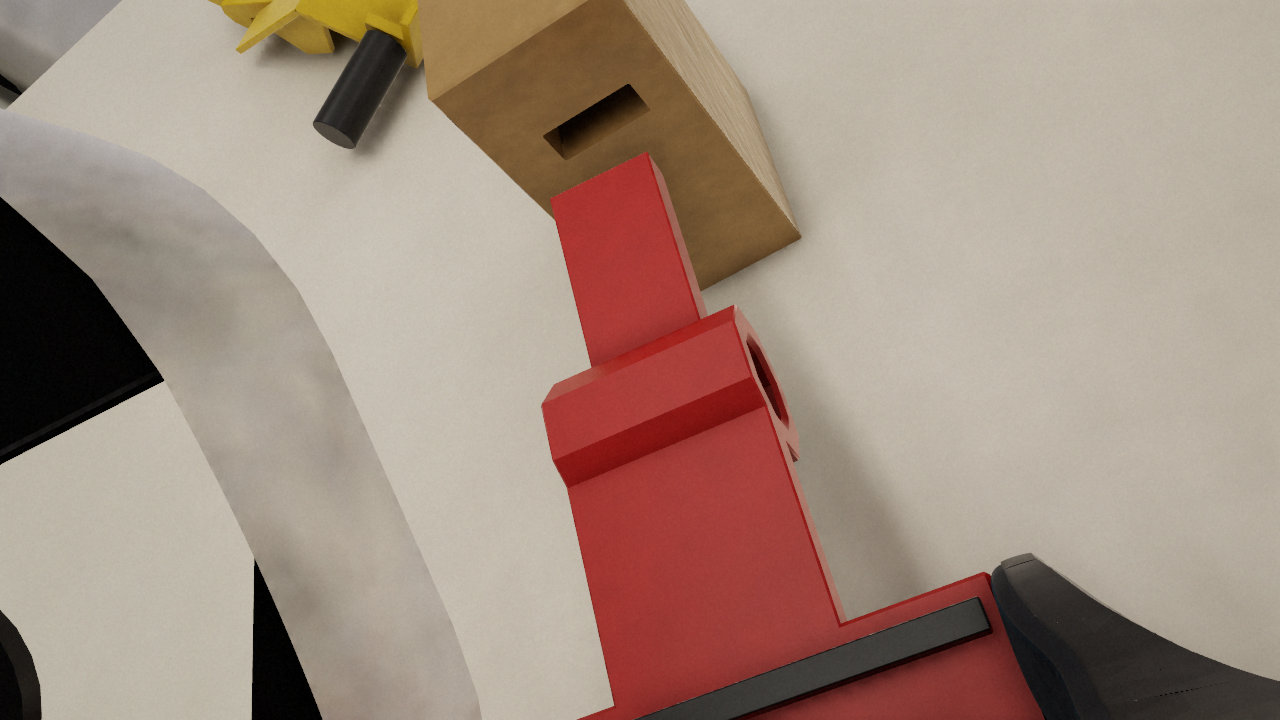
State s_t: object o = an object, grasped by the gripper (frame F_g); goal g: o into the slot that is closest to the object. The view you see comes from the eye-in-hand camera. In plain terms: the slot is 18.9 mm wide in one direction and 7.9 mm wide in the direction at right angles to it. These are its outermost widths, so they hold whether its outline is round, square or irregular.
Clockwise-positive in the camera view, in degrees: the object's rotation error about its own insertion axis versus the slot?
6.1°

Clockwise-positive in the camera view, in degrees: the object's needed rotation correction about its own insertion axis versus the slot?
-6.1°

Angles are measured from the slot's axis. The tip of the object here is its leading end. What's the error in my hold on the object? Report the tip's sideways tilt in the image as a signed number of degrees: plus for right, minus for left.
-1.9°

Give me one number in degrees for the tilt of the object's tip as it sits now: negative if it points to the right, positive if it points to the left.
+1.9°

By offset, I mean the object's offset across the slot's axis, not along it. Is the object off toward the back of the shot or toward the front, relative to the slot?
Toward the front

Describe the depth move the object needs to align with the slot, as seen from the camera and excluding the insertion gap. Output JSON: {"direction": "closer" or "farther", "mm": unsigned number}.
{"direction": "farther", "mm": 7}

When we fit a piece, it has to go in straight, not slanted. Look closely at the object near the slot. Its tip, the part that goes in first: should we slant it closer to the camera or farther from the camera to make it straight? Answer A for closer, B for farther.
B

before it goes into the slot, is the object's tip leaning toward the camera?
yes

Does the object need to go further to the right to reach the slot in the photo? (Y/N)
Y

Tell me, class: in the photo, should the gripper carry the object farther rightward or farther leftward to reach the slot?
It should carry it farther rightward.
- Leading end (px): [606, 185]
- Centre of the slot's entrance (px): [596, 123]
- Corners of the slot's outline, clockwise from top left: [541, 136], [628, 83], [651, 110], [565, 161]
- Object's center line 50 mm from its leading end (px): [680, 446]
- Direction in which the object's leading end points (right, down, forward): [-0.23, -0.82, 0.53]
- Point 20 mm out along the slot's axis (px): [614, 199]
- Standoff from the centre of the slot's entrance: 23 mm
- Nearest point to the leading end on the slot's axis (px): [618, 213]
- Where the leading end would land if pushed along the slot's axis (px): [584, 95]
